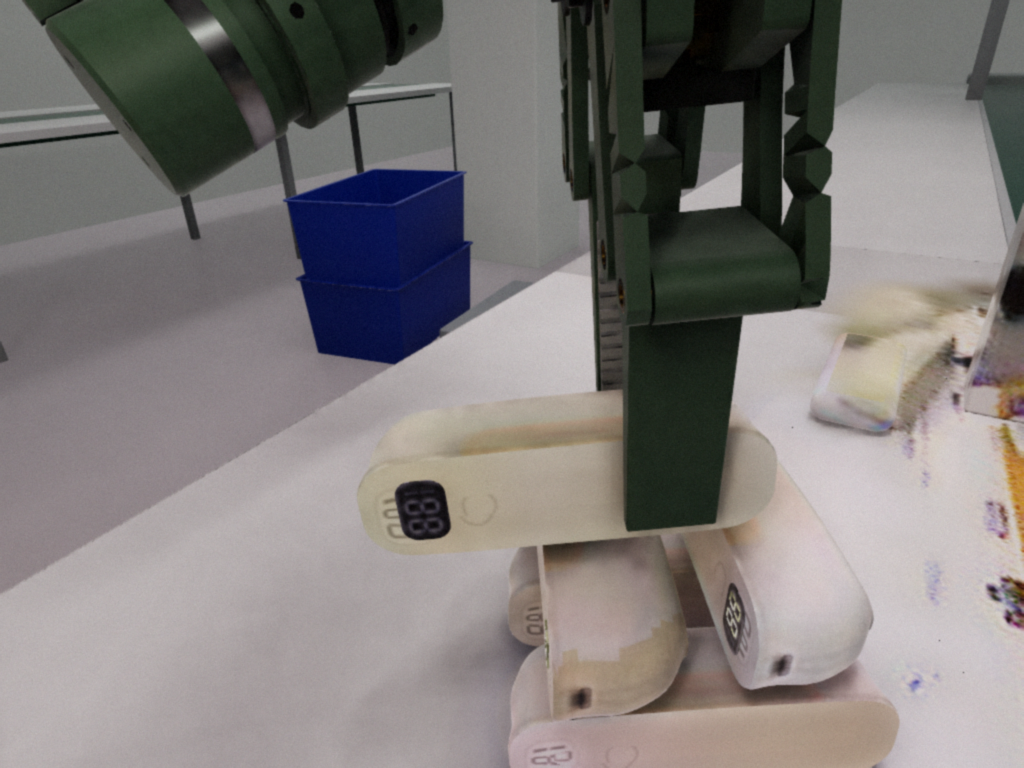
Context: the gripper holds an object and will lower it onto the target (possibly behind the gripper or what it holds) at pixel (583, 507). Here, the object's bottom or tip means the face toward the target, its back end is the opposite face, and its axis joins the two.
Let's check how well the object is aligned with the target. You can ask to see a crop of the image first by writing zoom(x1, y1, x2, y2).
zoom(320, 298, 790, 768)
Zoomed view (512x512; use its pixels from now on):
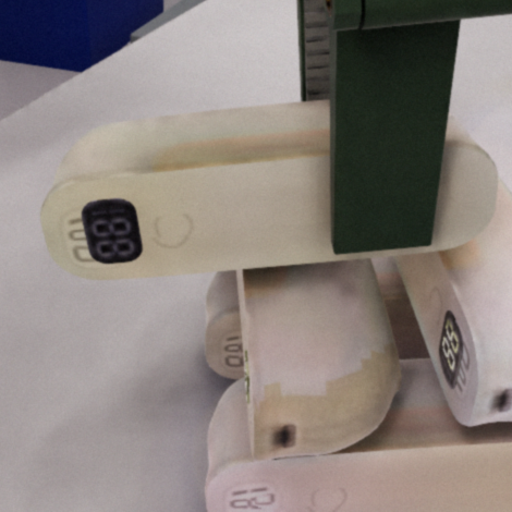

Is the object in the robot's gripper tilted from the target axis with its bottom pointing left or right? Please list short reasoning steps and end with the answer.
Bottom at [266, 233]
30 mm back along its center line: [260, 140]
If it were straight, that would be at [267, 139]
The difference has a component of 7.3 px left
At about 3.94 px/mm, that's 7.3 / 3.94 = 1.9 mm
Its back end leans asin(1.9 / 30) = 4° that way, so its bottom points right
So: right

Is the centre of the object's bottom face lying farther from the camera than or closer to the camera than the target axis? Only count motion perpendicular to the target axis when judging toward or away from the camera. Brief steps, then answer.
Bottom at [266, 233], target at [286, 227]
Gap along the axis ≈ 7.3 mm
Pushed straight on, it lands at [266, 254]
Its miss has a component of 27.4 px closer to the camera
Scale that way ≈ 2.25 px/mm
Offset = 27.4 / 2.25 = 12.2 mm
So: closer

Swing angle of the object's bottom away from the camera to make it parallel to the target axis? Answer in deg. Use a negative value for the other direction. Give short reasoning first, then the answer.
If it were straight, the object would be seen about 51° from end-on
It's seen about 51° from end-on
Its back end leans 51 - 51 = 0°
So: 0

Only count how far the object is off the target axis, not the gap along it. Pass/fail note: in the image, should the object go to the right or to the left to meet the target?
To the right

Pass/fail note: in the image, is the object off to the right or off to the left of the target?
Off to the left

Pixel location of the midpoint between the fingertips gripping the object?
[359, 173]

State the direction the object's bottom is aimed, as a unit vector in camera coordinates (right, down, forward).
[0.09, 0.88, 0.46]

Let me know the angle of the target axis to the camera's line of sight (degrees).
52

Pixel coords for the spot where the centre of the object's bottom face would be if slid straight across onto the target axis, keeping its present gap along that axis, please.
[287, 207]

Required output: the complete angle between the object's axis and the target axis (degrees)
4
